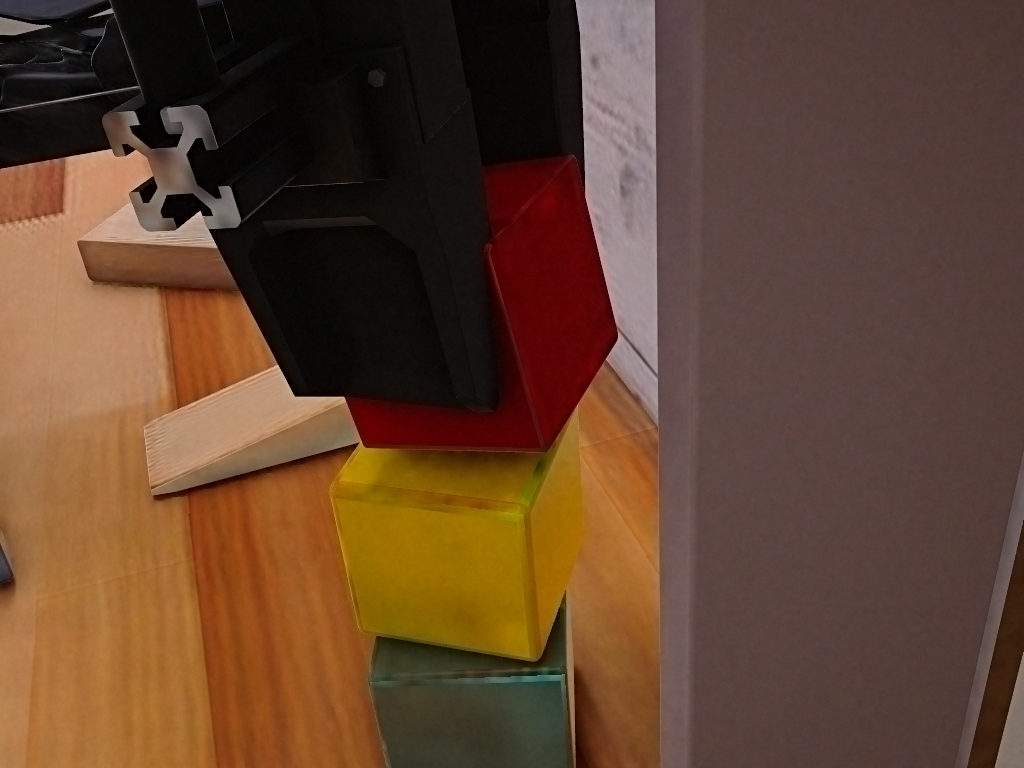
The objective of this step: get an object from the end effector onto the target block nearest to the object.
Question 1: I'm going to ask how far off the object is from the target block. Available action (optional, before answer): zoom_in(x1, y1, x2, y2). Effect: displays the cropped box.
zoom_in(260, 190, 760, 690)
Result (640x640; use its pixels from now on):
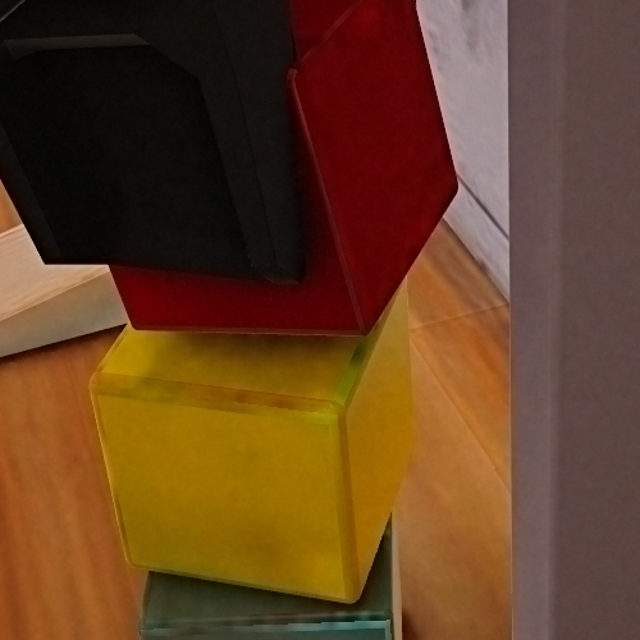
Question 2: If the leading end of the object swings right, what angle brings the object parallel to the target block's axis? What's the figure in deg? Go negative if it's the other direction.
-10.0
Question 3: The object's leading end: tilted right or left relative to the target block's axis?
right
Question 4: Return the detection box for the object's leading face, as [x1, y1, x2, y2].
[133, 189, 461, 341]
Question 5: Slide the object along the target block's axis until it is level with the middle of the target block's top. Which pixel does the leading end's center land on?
x=307, y=307
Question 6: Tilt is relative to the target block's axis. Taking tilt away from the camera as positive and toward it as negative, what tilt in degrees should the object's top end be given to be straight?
-4.3°
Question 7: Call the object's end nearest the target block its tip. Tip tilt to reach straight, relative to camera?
4.3° away from the camera.
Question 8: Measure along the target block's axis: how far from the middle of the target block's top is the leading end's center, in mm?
6.4 mm
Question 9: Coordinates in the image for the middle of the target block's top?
x=253, y=316
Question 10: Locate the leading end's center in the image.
x=302, y=260
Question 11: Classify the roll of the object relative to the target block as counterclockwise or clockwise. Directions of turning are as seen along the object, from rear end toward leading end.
clockwise
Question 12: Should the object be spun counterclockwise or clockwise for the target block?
Counterclockwise
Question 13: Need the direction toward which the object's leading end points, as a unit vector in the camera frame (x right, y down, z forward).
[0.26, 0.84, 0.47]
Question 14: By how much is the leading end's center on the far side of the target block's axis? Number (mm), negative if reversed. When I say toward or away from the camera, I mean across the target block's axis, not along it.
0.5
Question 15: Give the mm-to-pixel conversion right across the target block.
8.9
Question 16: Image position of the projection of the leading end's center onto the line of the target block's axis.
x=246, y=269
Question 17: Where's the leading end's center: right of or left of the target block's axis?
right
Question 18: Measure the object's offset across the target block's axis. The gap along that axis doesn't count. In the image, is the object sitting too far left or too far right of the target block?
Right
